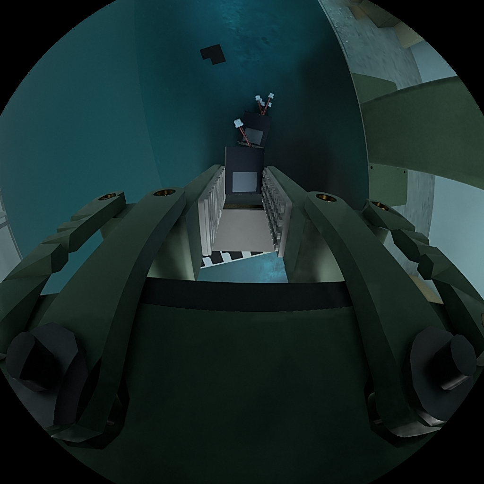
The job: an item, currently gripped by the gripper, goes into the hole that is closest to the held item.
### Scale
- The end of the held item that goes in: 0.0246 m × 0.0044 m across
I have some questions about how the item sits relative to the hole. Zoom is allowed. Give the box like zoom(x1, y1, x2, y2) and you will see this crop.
zoom(160, 110, 300, 250)
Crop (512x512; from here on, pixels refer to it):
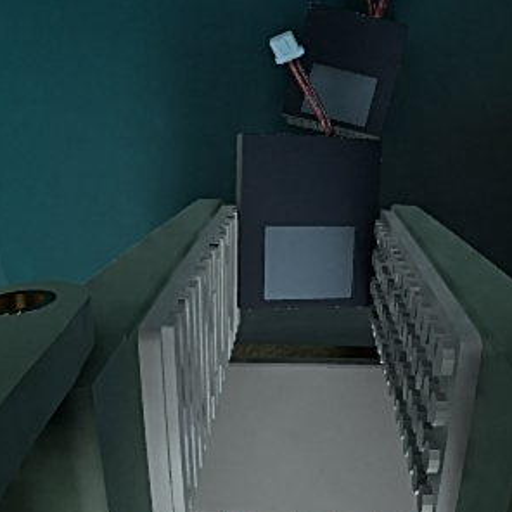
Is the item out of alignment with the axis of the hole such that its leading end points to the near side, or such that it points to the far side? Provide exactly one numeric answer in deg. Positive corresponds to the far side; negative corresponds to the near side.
2
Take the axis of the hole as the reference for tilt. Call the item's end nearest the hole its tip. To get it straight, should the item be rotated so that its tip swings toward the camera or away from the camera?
Toward the camera
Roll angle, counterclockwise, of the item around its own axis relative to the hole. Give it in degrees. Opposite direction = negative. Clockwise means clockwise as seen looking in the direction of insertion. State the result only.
17
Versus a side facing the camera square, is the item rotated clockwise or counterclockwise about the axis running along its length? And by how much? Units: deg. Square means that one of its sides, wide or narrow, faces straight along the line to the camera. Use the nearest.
Counterclockwise, 17 degrees
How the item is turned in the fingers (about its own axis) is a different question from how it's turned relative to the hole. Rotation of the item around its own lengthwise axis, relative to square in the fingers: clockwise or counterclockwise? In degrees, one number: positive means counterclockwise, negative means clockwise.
17
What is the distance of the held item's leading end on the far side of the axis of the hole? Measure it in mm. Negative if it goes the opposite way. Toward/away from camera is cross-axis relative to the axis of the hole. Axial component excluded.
-8
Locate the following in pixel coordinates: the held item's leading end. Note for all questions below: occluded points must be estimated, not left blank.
[304, 306]
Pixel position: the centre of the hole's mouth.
[306, 351]
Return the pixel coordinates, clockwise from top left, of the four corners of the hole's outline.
[231, 344], [381, 347], [387, 359], [225, 356]
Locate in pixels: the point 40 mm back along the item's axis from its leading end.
[312, 82]
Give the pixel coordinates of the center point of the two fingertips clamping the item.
[305, 267]
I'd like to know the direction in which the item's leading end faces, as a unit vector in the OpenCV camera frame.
[-0.03, 0.90, 0.44]
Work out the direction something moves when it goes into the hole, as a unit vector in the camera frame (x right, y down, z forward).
[-0.01, 0.91, 0.41]
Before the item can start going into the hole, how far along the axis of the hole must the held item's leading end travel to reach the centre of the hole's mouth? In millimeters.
10 mm
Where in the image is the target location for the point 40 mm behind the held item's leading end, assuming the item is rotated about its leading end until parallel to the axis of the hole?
[308, 83]
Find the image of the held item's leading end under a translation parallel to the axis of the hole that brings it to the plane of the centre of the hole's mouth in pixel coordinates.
[304, 361]
